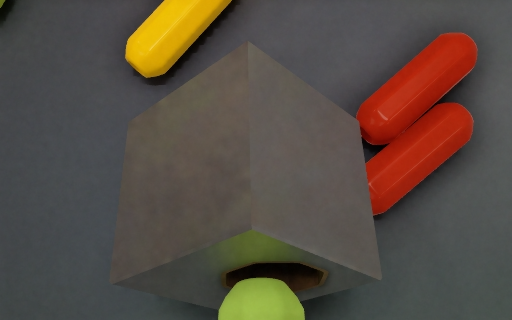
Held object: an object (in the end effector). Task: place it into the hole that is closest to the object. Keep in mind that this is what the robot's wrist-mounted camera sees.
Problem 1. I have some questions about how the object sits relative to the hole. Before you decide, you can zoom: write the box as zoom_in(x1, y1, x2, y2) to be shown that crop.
zoom_in(160, 120, 360, 320)
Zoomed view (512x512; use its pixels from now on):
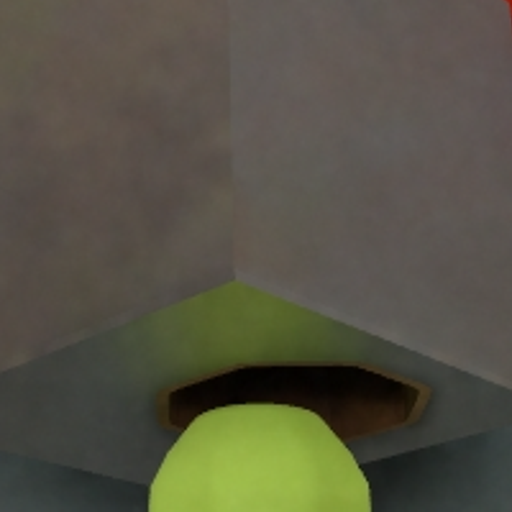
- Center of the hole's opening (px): [291, 407]
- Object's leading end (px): [257, 421]
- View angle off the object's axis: 73°
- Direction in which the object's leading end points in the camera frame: [-0.01, -0.86, 0.51]
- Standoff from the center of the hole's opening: 1.3 mm
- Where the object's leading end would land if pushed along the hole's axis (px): [257, 406]
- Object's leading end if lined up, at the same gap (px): [292, 423]
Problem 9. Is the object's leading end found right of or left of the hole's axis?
Left
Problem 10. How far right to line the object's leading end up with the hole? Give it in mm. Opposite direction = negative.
2.9
